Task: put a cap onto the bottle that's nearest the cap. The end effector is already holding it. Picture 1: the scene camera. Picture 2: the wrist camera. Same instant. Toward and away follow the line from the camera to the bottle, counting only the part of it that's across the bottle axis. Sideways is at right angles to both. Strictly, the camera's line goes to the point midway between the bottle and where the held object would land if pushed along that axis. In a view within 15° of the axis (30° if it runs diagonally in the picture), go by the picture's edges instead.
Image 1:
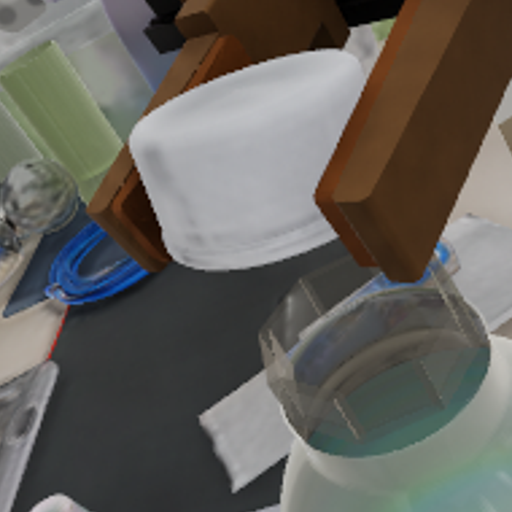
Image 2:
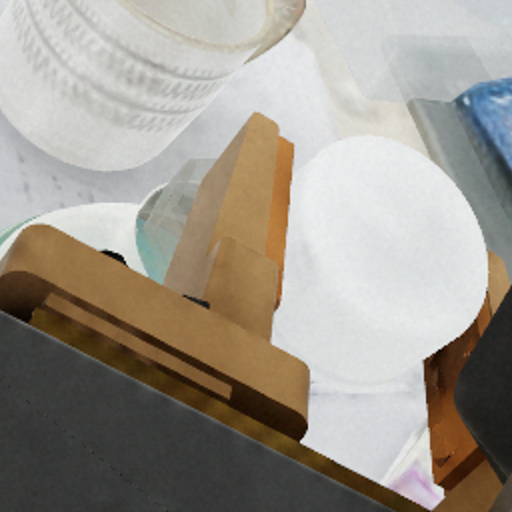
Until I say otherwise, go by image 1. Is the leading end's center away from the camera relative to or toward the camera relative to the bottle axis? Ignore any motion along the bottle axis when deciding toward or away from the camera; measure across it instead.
Away

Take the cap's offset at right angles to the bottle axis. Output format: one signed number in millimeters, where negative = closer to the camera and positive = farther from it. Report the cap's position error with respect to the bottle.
15.3

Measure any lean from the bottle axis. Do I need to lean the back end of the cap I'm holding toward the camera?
Yes.

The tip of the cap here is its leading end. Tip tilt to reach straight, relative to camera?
6° away from the camera.
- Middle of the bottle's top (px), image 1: (353, 314)
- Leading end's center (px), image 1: (279, 209)
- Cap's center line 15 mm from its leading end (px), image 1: (241, 99)
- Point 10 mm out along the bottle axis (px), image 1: (317, 250)
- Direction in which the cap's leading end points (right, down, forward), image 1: [0.33, 0.86, 0.39]
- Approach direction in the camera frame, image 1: [0.47, 0.74, 0.48]
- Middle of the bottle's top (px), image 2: (244, 224)
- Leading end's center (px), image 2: (336, 281)
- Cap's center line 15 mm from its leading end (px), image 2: (397, 235)
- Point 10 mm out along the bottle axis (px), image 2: (283, 184)
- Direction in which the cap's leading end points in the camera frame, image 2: [-0.54, 0.53, 0.65]
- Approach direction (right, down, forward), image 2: [-0.60, 0.63, 0.49]
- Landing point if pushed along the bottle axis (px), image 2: (301, 313)
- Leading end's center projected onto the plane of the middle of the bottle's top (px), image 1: (308, 258)

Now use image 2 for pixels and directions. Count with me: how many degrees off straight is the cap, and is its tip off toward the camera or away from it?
11 degrees, away from the camera.
